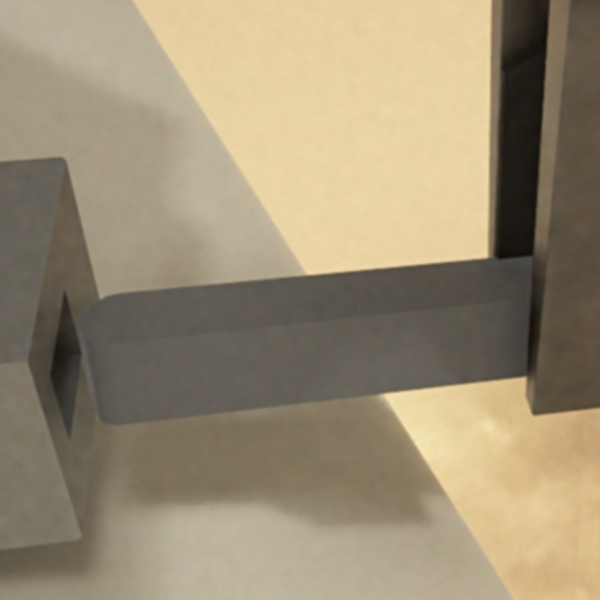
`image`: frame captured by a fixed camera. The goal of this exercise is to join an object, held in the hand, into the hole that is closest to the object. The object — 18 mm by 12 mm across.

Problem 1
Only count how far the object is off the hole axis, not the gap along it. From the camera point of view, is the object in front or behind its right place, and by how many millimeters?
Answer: In front, 2 mm
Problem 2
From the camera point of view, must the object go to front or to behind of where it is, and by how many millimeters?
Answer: To behind, 2 mm
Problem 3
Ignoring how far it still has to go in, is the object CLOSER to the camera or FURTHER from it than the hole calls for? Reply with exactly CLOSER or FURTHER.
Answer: CLOSER
